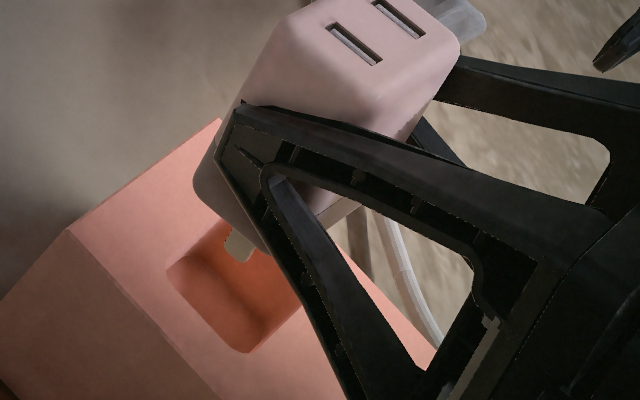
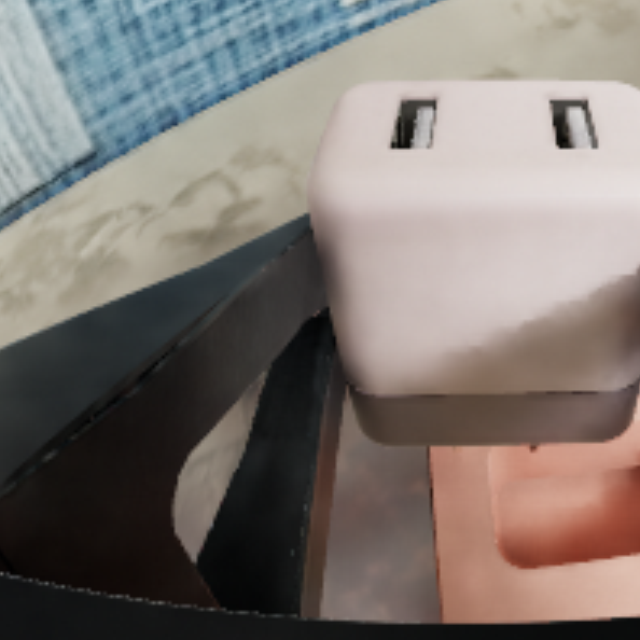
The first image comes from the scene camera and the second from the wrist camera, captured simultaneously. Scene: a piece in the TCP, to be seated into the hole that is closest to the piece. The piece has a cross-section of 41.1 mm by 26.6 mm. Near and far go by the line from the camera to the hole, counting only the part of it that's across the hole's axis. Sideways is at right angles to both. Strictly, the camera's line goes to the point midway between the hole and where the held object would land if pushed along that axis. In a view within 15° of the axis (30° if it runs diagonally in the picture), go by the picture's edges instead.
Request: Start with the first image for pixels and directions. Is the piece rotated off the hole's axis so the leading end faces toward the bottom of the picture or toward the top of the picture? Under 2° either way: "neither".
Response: Down
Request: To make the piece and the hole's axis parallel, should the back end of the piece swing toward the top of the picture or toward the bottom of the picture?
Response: Down
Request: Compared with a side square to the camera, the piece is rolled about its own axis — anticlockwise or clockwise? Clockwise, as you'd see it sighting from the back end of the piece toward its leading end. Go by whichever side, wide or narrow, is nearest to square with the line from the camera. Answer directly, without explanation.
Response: Clockwise
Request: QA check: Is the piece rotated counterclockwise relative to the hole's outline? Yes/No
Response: No
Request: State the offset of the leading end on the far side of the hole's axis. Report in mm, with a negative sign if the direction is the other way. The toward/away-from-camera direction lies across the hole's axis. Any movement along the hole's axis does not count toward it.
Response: -19.8
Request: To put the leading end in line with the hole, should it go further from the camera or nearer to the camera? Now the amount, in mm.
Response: 19.8 mm further
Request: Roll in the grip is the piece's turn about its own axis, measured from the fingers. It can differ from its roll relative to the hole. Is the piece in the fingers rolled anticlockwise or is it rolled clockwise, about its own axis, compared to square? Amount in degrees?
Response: 1° anticlockwise
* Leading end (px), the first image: (249, 245)
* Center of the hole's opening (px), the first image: (248, 271)
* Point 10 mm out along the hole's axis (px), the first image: (271, 248)
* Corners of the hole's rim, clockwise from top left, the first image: (155, 267), (252, 187), (334, 274), (243, 362)
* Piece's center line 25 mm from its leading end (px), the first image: (297, 163)
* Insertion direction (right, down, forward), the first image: [-0.56, 0.54, 0.63]
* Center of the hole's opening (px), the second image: (598, 490)
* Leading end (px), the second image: (495, 441)
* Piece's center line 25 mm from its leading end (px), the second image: (493, 343)
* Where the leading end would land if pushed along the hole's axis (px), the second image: (498, 486)
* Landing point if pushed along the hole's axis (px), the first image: (193, 300)
